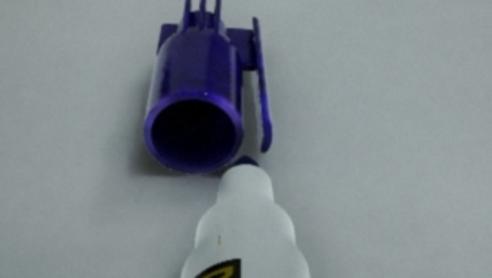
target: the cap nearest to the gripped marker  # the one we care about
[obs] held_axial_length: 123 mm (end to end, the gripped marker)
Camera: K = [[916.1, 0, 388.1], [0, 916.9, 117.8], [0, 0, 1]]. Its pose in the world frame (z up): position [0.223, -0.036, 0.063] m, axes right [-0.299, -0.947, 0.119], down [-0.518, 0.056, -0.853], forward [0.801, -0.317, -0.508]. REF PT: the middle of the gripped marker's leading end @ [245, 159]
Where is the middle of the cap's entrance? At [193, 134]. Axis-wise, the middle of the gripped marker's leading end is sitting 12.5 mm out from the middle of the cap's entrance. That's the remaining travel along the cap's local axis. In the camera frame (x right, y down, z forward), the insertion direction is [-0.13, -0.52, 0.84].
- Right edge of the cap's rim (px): [236, 136]
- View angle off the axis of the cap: 33°
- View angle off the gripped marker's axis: 30°
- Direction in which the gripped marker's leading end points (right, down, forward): [-0.14, -0.47, 0.87]
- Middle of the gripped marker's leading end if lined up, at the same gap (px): [189, 180]
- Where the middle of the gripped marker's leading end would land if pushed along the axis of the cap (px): [245, 114]
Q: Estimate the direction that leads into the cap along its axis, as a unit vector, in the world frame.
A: [0.99, -0.17, 0.00]
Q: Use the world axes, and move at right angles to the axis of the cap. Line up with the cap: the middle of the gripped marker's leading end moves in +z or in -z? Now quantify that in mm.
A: 4.0 mm -z
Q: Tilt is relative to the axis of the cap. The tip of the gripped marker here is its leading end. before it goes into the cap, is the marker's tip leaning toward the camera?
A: no
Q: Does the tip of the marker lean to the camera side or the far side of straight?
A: It leans to the far side, by 4°.
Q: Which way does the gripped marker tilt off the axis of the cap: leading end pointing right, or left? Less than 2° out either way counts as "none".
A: none
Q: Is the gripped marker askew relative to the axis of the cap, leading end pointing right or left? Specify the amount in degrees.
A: 0°
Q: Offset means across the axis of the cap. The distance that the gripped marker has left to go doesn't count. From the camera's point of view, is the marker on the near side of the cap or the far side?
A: The near side.
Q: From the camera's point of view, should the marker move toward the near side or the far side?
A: Toward the far side.
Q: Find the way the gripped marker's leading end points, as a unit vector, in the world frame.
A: [0.98, -0.17, -0.06]
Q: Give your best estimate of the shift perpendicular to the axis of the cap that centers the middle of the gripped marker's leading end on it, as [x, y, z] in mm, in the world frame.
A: [1.3, 7.7, -4.0]
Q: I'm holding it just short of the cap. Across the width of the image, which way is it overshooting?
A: To the right.
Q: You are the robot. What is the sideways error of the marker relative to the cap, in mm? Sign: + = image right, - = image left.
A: +7.8 mm
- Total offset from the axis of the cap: 8.8 mm
